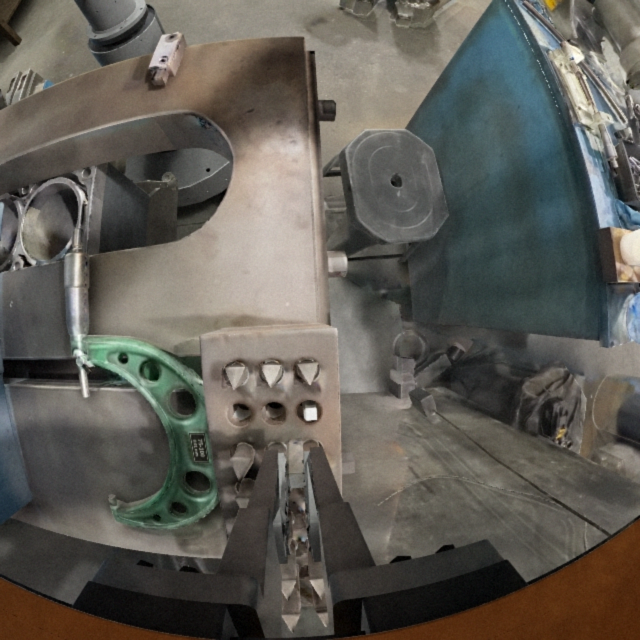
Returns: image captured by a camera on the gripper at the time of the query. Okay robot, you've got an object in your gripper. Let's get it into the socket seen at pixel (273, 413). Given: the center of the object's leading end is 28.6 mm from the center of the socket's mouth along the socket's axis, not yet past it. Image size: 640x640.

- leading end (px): (295, 445)
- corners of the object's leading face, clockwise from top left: (286, 439), (302, 438), (303, 451), (288, 452)
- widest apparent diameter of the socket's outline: 25 px
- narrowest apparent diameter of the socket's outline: 23 px
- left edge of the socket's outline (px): (261, 413)
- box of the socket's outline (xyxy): [261, 402, 286, 425]
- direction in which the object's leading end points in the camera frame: [-0.08, -0.08, 0.99]
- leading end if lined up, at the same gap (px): (270, 436)
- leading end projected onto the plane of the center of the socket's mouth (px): (294, 421)
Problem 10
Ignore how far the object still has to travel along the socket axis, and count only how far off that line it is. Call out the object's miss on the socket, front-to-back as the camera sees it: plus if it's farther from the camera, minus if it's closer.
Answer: +3.5 mm
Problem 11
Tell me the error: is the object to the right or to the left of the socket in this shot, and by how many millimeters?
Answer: To the right, 9.8 millimeters
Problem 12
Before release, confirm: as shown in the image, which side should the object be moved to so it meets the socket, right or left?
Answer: Left
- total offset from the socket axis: 10.4 mm
